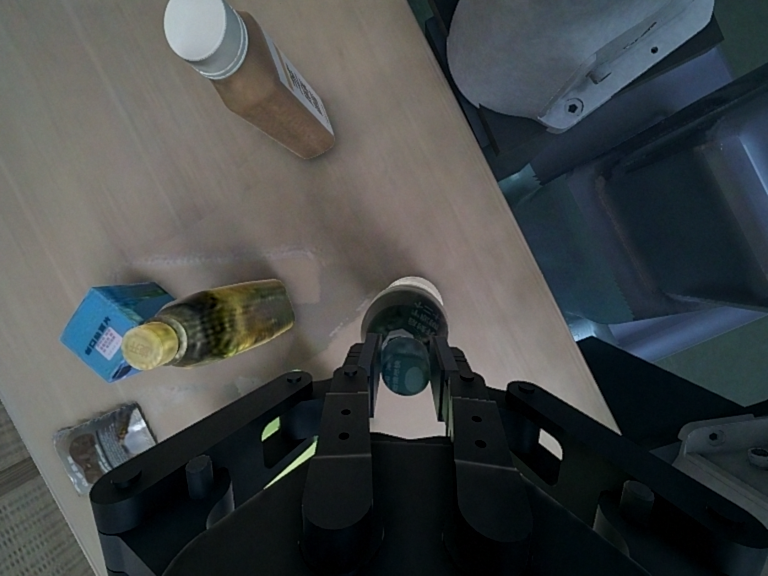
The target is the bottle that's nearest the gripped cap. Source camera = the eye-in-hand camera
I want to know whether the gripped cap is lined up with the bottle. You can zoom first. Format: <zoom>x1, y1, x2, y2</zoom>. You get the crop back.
<zoom>360, 280, 470, 390</zoom>
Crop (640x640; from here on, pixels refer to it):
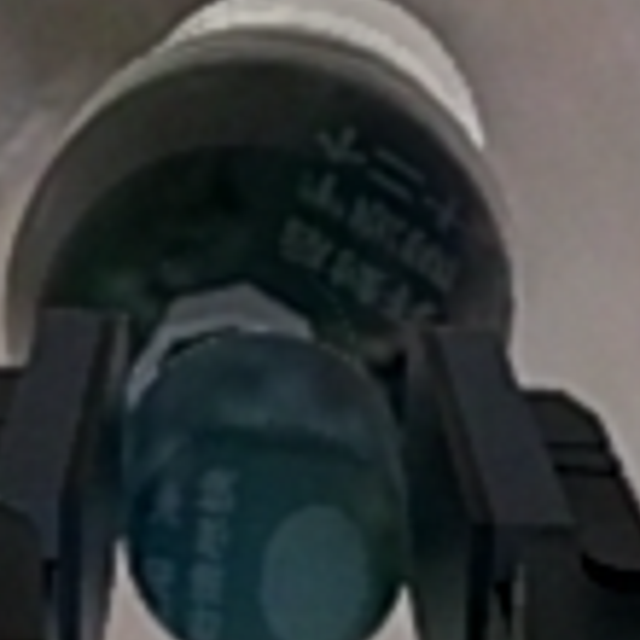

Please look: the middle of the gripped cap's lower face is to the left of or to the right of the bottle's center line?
right

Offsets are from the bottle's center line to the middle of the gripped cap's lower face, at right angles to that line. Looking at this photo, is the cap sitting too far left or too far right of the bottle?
It's sitting too far right.

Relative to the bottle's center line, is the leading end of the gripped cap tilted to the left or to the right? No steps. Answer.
left

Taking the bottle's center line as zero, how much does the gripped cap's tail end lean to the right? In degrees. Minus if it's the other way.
8

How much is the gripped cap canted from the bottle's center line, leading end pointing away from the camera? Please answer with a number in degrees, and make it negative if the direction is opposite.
-12

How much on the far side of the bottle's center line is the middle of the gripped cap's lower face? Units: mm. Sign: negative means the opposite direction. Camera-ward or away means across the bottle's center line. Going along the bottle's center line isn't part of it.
-6

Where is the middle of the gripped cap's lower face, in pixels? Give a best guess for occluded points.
[262, 453]

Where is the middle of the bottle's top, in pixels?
[222, 406]

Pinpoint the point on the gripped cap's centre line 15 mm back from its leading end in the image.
[266, 557]

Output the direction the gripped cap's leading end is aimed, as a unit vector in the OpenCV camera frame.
[0.04, -0.33, 0.94]

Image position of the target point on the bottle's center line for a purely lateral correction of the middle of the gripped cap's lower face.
[192, 500]

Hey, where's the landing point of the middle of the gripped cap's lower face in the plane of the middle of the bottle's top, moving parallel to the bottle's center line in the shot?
[281, 366]

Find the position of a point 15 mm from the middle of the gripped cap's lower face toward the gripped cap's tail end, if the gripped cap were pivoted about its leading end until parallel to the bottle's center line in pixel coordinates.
[249, 514]
